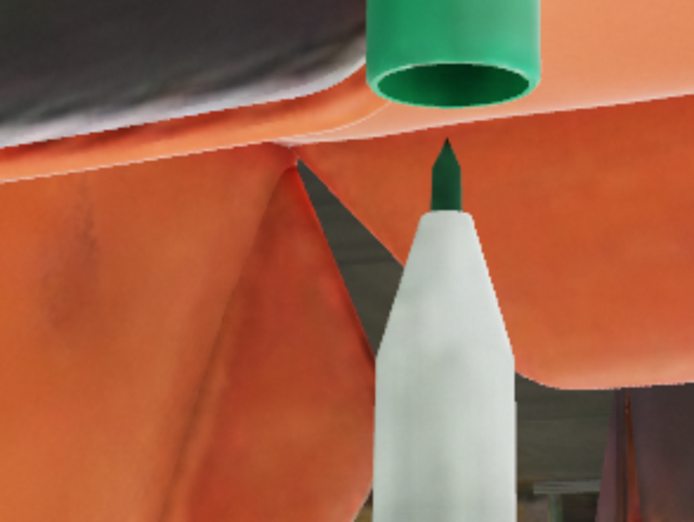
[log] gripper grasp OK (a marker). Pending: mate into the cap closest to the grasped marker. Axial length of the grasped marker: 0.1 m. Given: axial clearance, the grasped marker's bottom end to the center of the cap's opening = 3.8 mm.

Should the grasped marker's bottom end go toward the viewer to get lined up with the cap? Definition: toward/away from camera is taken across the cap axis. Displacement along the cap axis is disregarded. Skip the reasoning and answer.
no
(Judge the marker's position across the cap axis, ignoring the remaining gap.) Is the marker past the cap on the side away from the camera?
No
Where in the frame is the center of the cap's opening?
(453, 85)
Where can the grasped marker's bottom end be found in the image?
(446, 136)
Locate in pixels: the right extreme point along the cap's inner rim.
(529, 84)
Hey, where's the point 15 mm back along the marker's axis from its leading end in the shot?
(444, 376)
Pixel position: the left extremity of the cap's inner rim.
(376, 86)
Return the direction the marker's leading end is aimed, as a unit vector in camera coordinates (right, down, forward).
[0.04, -0.98, 0.18]
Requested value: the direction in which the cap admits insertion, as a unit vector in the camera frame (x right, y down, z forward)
[0.04, -0.98, 0.19]
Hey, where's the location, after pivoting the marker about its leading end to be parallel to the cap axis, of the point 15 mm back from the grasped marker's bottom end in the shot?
(444, 375)
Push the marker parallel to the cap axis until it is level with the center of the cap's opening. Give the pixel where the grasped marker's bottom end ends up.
(447, 76)
